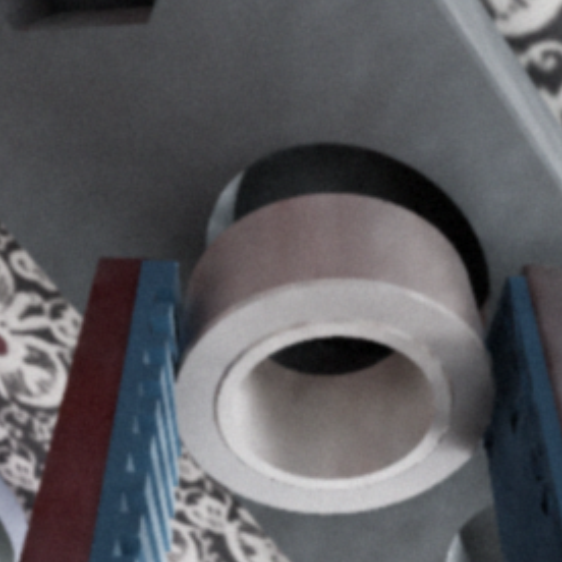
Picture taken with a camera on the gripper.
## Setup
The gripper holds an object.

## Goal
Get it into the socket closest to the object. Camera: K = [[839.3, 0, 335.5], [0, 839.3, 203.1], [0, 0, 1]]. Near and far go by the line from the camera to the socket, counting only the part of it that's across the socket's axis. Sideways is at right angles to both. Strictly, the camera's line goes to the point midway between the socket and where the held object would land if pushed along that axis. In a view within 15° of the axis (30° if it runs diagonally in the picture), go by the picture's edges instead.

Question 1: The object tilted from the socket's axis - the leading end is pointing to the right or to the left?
left
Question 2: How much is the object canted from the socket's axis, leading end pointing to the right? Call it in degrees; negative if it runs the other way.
-19
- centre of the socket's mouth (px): (341, 279)
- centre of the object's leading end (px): (329, 311)
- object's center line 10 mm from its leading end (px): (332, 361)
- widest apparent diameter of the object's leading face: 284 px
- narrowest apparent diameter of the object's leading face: 220 px
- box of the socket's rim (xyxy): [205, 143, 489, 397]
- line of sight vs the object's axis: 40 deg
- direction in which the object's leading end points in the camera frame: [-0.04, -0.54, 0.84]
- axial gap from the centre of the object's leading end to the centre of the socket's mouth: 8.5 mm
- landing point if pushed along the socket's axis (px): (345, 280)
